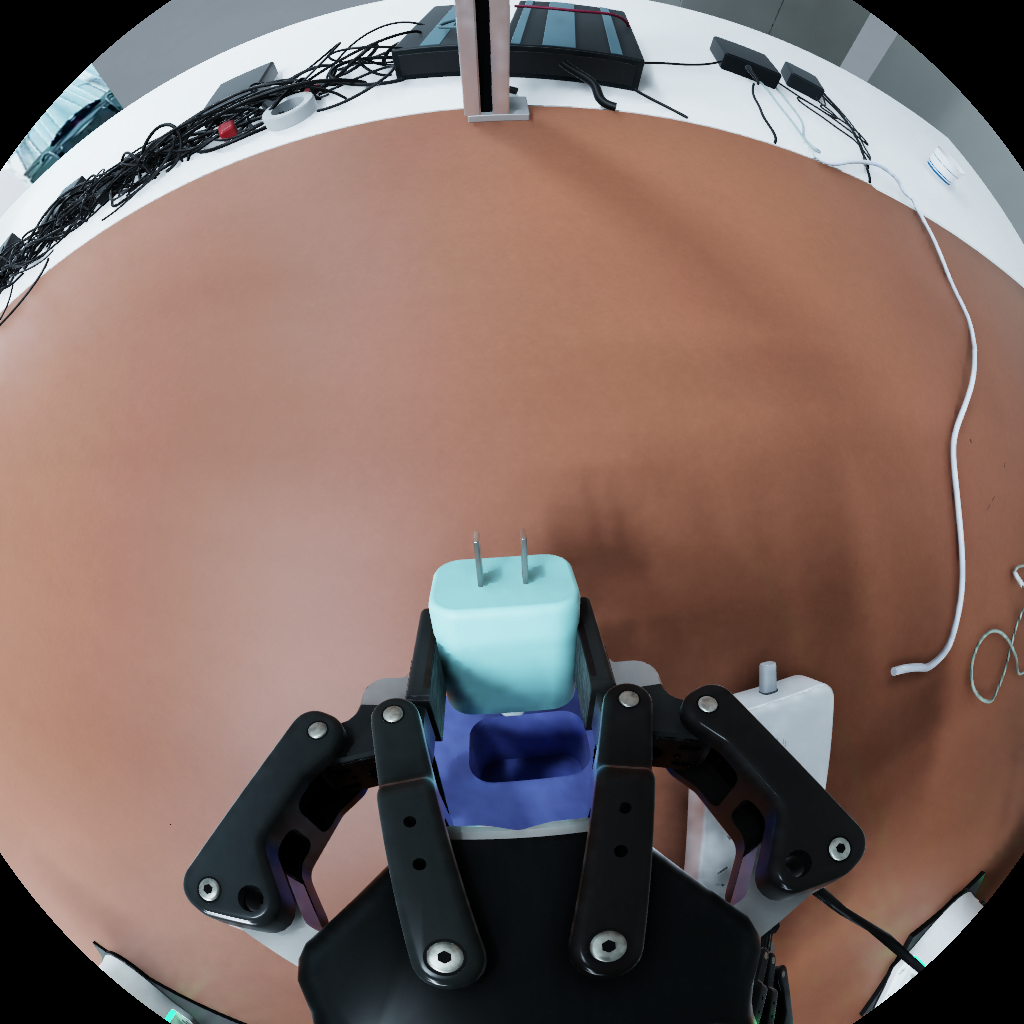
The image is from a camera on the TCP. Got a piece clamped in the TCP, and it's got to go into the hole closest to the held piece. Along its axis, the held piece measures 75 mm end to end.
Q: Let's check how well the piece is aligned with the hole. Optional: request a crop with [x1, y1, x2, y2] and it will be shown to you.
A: [230, 430, 680, 880]
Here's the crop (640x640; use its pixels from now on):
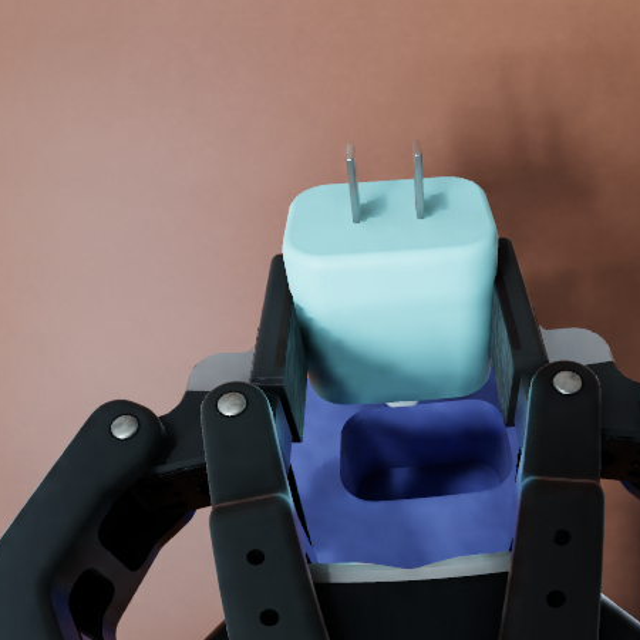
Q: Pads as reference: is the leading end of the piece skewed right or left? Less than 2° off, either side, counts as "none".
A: none
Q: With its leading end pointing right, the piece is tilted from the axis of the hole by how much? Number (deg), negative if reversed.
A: -1
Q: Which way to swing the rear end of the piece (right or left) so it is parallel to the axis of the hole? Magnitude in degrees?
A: 1° left
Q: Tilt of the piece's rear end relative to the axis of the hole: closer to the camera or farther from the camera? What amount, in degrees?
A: 0°
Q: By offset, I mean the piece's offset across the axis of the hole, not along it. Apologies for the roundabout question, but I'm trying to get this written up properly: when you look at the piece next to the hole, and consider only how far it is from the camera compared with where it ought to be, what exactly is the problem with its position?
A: It's too far from the camera
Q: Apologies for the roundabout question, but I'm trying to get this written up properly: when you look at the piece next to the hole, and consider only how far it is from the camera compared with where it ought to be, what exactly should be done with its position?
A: Move it closer to the camera
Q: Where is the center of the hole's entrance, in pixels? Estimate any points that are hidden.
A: (424, 448)
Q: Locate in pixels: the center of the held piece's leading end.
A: (402, 400)
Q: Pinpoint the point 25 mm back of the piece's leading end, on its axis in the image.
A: (397, 335)
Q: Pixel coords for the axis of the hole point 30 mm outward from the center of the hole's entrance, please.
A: (418, 377)
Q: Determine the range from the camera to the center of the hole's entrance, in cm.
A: 16.5 cm
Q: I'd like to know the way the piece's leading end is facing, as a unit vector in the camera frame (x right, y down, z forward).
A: [0.05, 0.91, 0.41]
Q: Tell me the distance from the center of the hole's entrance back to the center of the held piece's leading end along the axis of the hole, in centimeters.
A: 1.0
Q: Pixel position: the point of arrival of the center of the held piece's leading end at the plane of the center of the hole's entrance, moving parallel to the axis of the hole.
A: (405, 423)
